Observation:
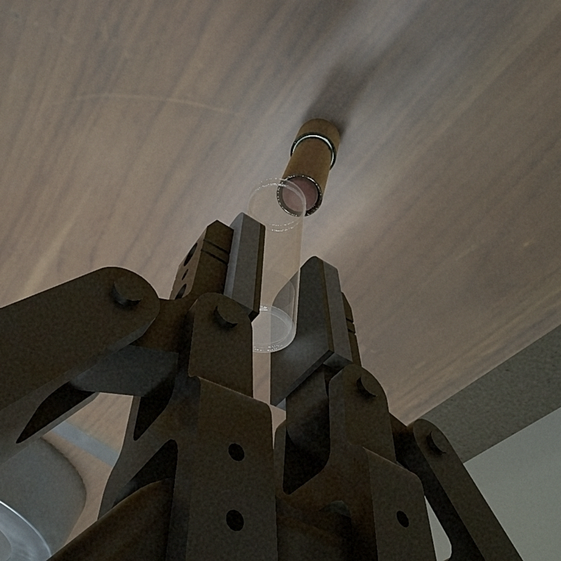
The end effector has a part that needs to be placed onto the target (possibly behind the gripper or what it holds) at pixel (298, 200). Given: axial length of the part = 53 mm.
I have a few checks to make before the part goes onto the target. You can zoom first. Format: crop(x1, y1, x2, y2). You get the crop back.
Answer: crop(230, 150, 350, 270)
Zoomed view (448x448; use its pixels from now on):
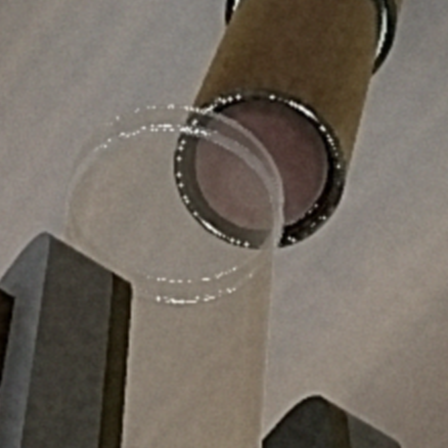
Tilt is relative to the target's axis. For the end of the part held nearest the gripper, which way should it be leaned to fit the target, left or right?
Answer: left
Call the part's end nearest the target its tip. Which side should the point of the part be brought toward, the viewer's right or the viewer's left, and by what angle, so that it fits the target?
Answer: The viewer's right, 8°
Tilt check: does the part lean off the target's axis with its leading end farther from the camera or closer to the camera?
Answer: closer
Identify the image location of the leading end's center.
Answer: [175, 195]
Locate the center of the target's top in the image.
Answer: [253, 186]
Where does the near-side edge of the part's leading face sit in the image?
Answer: [209, 109]
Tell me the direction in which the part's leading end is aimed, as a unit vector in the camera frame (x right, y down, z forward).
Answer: [0.07, -0.70, 0.72]
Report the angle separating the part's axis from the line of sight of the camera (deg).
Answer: 36 degrees
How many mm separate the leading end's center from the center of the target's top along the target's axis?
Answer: 4 mm
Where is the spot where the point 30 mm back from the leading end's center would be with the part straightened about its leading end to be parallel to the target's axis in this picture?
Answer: [103, 370]
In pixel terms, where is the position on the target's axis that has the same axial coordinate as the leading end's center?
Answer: [247, 205]
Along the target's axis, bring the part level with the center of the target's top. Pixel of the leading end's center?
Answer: [183, 177]
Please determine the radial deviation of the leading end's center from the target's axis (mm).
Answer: 6 mm
